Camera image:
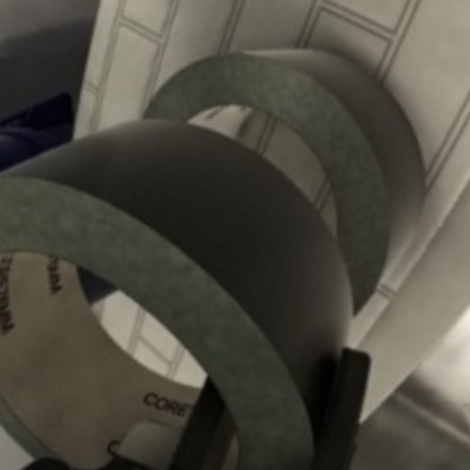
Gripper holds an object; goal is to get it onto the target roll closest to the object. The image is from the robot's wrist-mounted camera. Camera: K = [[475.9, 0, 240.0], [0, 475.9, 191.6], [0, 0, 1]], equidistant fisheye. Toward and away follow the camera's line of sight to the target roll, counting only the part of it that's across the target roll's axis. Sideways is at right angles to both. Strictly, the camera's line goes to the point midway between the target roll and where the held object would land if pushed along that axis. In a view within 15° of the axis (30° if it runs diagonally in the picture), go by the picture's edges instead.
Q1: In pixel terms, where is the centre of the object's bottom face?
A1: (176, 294)
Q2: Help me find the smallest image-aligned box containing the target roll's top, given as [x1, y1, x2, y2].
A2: [130, 53, 390, 345]
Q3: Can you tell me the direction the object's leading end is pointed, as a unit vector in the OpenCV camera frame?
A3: [0.34, -0.34, 0.87]
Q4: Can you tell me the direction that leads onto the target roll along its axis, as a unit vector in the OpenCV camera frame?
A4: [0.56, -0.27, 0.78]
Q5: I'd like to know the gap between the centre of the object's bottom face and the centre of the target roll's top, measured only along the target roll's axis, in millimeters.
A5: 41.5 mm
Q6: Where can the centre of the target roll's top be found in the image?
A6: (239, 210)
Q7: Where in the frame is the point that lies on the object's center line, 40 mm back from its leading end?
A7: (105, 375)
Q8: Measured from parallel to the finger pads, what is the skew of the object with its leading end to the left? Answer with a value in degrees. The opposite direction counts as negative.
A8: -1
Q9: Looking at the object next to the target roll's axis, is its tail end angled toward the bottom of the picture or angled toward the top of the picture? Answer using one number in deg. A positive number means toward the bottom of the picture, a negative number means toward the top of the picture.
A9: 10
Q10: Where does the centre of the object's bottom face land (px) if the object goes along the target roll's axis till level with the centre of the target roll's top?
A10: (249, 246)
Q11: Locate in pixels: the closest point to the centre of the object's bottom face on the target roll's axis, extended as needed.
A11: (162, 252)
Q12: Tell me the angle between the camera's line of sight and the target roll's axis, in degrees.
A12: 39°
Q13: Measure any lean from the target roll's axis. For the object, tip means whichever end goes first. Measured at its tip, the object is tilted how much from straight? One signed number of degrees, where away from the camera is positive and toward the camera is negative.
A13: +10°
